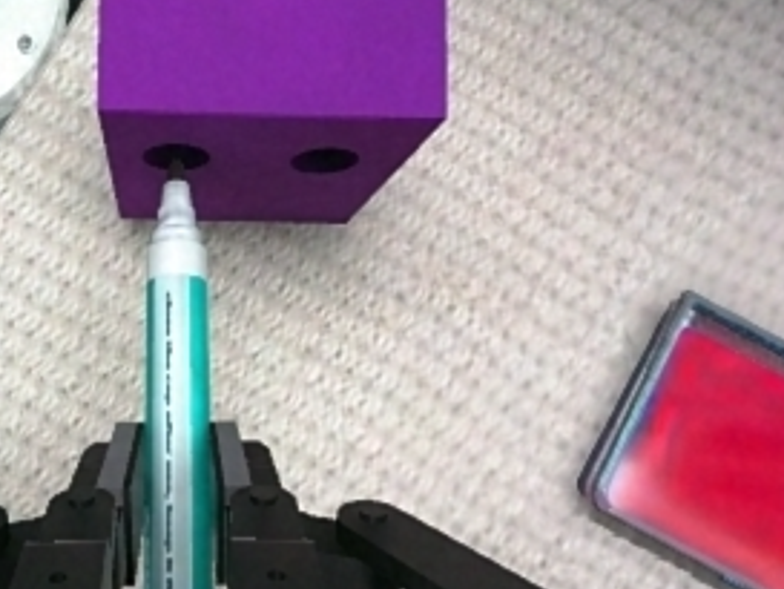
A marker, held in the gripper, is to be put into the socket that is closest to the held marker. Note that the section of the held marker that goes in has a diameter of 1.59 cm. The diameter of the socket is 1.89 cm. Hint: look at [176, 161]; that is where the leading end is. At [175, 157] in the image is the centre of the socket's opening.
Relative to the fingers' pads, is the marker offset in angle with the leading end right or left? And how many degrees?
0°
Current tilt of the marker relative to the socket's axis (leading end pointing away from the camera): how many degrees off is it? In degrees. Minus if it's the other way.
11
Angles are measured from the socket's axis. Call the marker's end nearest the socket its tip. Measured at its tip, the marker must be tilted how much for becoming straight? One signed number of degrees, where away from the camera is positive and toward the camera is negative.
-11°
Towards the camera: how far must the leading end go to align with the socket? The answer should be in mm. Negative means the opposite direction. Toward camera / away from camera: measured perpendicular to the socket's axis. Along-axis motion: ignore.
-1.7
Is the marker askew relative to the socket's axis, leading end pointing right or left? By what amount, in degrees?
Left, 1°
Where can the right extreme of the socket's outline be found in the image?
[210, 158]
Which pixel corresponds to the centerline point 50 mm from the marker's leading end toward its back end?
[177, 336]
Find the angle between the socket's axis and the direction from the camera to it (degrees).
69°
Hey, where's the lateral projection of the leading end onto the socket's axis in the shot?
[175, 163]
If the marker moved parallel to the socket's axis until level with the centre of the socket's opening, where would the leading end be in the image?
[176, 155]
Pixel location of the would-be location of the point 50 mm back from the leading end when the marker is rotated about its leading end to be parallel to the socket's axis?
[173, 344]
